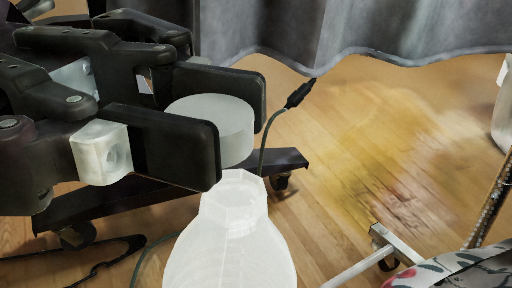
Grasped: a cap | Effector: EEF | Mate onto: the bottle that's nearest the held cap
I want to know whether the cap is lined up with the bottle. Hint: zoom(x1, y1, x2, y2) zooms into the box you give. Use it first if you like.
zoom(120, 100, 300, 280)
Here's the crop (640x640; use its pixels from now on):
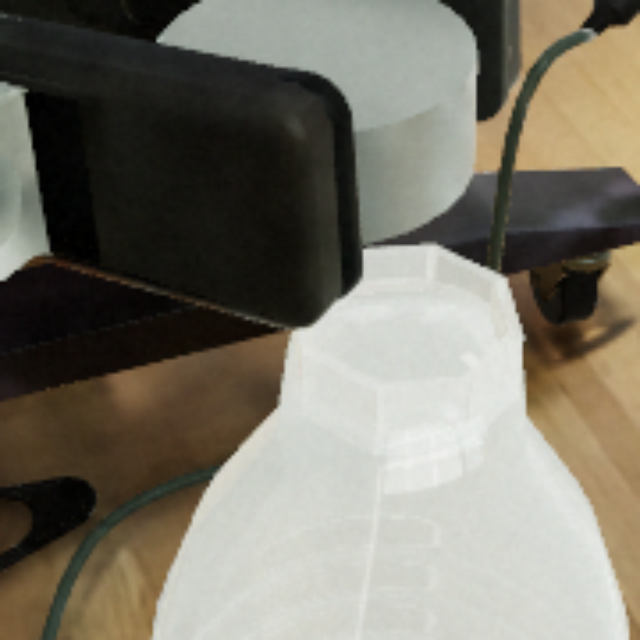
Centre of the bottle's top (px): x=407, y=313
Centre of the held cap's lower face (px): x=321, y=157
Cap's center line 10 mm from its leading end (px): x=317, y=67
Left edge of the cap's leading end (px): x=165, y=158
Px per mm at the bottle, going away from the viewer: 6.2
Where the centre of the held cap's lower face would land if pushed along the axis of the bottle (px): x=320, y=319

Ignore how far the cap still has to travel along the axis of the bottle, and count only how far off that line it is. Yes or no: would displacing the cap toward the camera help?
No

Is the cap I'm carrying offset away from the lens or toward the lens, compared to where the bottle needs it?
It's offset toward the lens.

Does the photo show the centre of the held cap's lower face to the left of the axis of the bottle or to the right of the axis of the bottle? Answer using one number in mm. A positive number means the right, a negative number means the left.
-9.0

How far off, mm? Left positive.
9.0 mm

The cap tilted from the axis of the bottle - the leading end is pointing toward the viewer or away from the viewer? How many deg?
1.4° toward
